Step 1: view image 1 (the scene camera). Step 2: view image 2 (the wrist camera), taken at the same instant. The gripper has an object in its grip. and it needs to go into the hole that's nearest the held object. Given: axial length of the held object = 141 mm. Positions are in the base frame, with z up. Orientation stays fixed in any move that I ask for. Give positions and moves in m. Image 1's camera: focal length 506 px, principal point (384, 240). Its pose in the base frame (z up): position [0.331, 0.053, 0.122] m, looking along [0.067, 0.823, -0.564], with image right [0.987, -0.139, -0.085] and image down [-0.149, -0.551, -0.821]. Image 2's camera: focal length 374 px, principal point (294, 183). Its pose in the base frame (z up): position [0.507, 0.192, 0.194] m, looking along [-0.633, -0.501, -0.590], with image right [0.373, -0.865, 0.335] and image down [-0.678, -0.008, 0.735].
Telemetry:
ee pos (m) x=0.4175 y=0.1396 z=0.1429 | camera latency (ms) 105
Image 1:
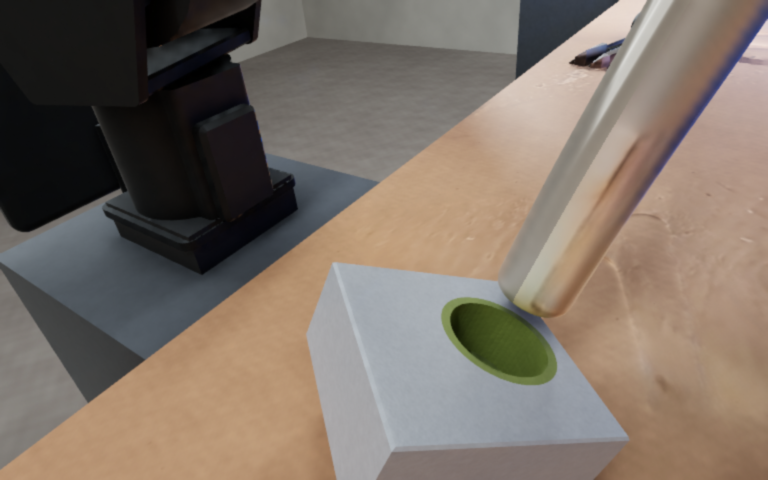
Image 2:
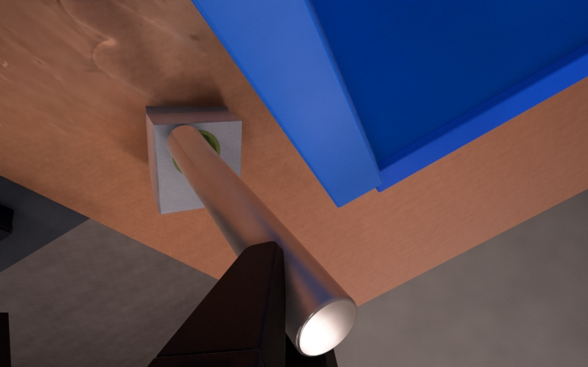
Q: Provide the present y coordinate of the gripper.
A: 0.1396
